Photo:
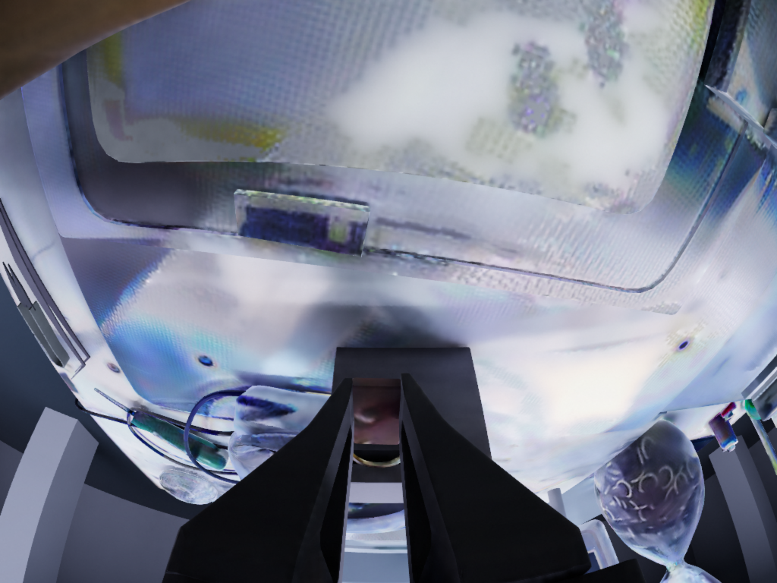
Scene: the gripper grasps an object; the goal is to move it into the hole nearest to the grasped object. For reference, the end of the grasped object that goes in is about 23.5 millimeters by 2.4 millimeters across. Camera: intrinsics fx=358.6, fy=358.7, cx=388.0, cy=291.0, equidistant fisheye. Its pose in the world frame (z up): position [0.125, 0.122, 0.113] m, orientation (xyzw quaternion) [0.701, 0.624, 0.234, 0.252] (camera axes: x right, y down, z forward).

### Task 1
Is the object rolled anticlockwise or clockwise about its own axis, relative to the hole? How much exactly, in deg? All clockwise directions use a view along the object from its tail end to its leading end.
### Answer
Clockwise, 2°

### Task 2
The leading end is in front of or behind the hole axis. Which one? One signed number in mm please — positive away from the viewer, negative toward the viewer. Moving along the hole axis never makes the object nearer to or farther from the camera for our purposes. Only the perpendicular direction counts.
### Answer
-4.4

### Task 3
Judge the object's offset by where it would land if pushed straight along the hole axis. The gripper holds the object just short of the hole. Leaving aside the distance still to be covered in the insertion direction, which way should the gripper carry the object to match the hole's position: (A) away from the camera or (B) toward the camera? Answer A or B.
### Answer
A

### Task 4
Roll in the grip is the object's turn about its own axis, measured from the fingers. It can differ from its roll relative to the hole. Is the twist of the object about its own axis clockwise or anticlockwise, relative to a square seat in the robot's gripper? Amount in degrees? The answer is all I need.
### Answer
Clockwise, 2°

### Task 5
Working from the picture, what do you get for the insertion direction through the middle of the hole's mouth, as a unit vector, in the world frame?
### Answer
[0.99, -0.13, 0.00]

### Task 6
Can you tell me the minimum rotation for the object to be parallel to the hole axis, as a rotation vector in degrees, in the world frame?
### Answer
[2, 12, 0]

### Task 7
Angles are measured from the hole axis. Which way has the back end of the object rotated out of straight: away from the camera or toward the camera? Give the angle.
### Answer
Away from the camera, 12°
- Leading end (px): (377, 466)
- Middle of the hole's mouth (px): (376, 457)
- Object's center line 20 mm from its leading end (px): (376, 436)
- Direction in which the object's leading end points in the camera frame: [-0.02, 0.88, 0.48]
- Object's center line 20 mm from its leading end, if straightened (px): (376, 445)
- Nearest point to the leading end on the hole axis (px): (376, 456)
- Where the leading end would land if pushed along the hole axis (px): (377, 467)
